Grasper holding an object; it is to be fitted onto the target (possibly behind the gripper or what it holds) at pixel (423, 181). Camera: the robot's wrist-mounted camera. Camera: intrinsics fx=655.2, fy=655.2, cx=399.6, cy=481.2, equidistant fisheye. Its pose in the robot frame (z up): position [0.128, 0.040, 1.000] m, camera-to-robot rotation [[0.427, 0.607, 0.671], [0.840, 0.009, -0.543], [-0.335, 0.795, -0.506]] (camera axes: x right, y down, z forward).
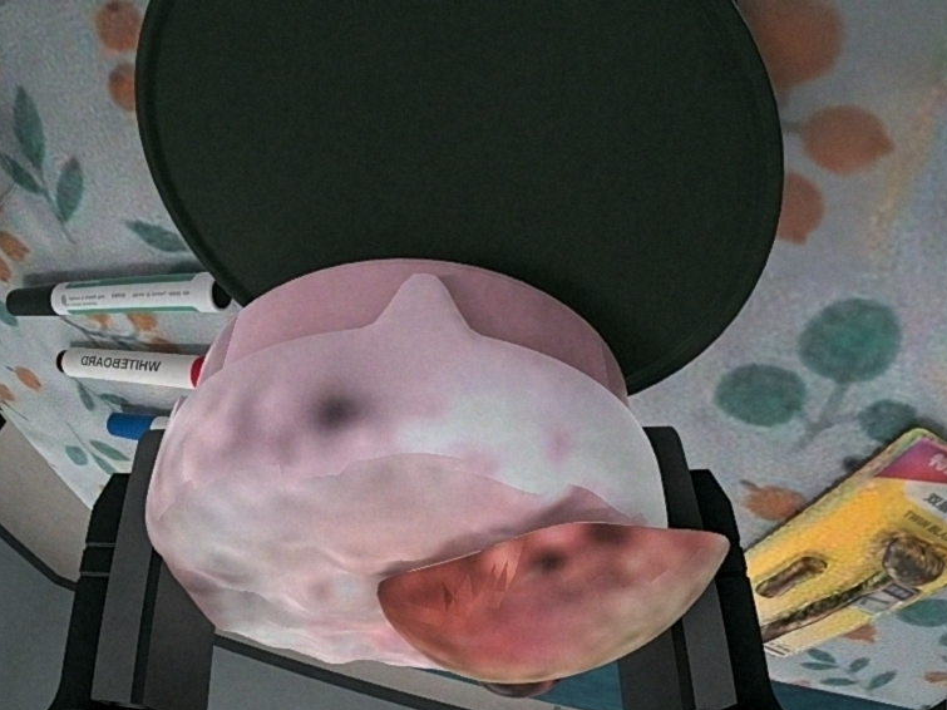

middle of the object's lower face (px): (412, 416)
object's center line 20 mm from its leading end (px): (405, 539)
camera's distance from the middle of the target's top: 8.3 cm
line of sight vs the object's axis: 53 deg
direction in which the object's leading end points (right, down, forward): [0.05, -0.86, 0.51]
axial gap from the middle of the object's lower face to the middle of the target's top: 10.9 mm
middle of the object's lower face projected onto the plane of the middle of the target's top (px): (434, 364)
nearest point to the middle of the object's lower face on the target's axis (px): (392, 228)
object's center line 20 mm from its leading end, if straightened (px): (362, 529)
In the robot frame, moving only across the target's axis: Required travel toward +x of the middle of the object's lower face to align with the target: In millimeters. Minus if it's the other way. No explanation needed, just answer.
-30.4
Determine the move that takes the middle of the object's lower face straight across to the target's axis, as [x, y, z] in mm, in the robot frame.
[-30.4, 12.4, 0.0]
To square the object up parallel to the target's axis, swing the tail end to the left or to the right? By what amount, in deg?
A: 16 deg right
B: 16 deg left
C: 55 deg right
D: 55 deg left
B
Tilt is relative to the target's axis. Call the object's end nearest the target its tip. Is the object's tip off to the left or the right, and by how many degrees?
The left, 16°
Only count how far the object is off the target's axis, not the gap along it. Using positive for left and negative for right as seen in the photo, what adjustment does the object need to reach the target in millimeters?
+12.9 mm
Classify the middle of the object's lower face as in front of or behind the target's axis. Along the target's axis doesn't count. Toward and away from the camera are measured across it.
behind
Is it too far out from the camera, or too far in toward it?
Too far out from the camera, 30.2 mm.
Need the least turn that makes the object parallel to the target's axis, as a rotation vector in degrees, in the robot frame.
[14, -9, 0]
